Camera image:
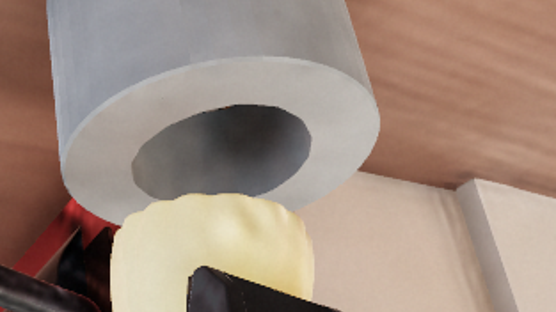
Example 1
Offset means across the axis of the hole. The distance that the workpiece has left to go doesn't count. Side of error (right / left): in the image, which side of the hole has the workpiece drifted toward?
Left

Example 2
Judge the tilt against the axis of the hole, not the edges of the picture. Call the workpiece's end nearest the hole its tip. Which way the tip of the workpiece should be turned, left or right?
It should be turned to the left.

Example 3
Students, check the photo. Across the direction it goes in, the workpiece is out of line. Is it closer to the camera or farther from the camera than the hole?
Closer

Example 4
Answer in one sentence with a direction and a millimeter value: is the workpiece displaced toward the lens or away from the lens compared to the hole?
It is displaced 10 mm toward the lens.

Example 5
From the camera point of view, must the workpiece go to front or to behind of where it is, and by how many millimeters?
To behind, 10 mm

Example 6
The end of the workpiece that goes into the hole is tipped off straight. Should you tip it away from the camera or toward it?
toward

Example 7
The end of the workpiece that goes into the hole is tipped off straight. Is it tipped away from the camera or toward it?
away
